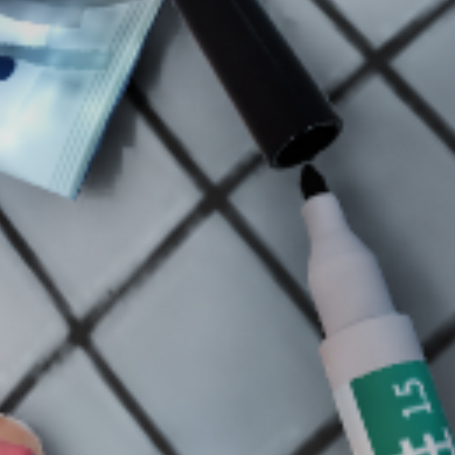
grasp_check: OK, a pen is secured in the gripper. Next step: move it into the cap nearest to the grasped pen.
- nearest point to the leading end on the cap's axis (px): [318, 163]
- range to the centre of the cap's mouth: 15.3 cm
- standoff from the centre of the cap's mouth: 4.0 mm
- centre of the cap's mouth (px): [307, 145]

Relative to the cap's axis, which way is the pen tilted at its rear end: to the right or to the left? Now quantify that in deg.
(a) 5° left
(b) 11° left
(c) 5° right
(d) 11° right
b

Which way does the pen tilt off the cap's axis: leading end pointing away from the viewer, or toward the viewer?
away
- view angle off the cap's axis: 69°
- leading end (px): [306, 166]

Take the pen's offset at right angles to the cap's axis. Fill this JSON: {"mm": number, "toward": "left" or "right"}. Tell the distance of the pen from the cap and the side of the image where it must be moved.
{"mm": 2.1, "toward": "right"}

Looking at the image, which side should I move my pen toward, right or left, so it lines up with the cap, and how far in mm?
Right, 2.1 mm
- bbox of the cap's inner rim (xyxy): [276, 124, 337, 166]
